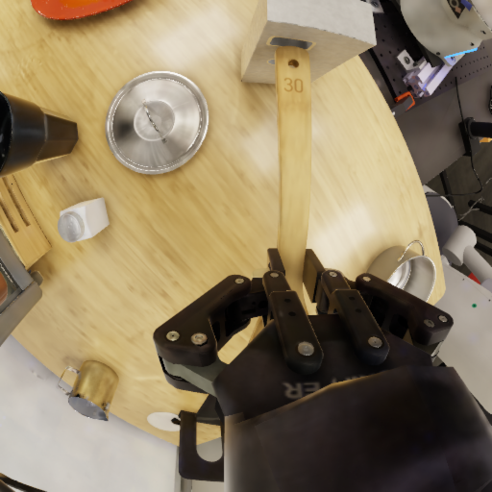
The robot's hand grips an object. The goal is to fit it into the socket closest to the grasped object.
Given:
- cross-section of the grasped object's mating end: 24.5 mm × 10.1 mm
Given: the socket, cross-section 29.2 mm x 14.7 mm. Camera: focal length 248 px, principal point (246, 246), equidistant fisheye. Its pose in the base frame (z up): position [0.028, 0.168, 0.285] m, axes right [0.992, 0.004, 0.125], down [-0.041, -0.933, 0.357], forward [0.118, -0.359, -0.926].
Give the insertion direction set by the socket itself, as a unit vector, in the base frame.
[0.00, 1.00, 0.00]
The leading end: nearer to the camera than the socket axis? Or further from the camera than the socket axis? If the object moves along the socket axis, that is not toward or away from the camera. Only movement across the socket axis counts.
Further
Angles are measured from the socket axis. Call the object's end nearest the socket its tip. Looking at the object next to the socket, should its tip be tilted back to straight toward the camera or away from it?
Its tip should be tilted back toward the camera.
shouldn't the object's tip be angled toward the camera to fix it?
yes
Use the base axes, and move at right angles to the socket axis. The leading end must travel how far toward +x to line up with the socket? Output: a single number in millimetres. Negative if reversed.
-1.2
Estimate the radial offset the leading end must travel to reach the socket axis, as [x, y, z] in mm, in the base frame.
[-1.2, 0.0, 3.6]
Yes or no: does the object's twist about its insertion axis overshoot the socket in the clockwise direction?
No
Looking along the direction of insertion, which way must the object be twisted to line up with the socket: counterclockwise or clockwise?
clockwise
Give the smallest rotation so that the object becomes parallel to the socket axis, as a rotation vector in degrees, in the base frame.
[8, 0, 1]
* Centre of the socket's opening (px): (291, 43)
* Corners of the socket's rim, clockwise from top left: (273, 36), (313, 42), (306, 49), (268, 44)
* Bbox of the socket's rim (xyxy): [268, 36, 313, 49]
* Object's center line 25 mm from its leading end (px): (292, 75)
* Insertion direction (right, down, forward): [0.00, -0.93, -0.36]
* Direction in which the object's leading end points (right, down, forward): [0.01, -0.98, -0.22]
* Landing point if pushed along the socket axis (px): (291, 45)
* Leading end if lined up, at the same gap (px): (291, 46)
